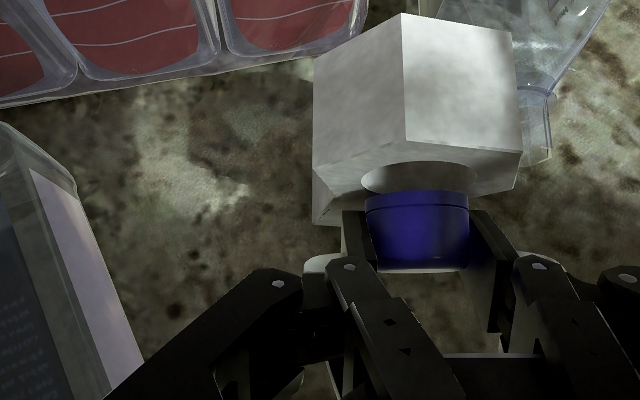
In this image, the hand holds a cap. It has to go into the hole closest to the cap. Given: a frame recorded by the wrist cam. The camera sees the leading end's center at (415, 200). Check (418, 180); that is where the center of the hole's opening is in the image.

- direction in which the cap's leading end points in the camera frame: [-0.01, -0.98, 0.19]
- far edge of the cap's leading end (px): (415, 208)
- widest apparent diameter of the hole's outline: 116 px
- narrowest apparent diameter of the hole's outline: 35 px
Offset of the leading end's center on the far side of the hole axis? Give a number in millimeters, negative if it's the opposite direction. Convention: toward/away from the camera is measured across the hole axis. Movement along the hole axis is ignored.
+10.5
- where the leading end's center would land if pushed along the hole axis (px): (414, 191)
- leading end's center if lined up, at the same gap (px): (418, 190)
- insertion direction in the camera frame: [0.01, -0.96, 0.28]
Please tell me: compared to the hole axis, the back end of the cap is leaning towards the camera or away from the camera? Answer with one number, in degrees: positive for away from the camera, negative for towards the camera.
+5
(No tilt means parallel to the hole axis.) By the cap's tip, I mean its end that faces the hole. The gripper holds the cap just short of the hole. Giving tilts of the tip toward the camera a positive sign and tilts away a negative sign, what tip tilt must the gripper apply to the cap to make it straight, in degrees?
-5°
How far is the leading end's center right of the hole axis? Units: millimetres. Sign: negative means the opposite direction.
-1.0
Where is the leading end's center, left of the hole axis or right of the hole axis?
left
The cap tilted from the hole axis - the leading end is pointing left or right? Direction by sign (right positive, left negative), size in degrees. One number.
0
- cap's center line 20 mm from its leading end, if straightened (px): (418, 264)
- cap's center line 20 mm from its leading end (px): (418, 264)
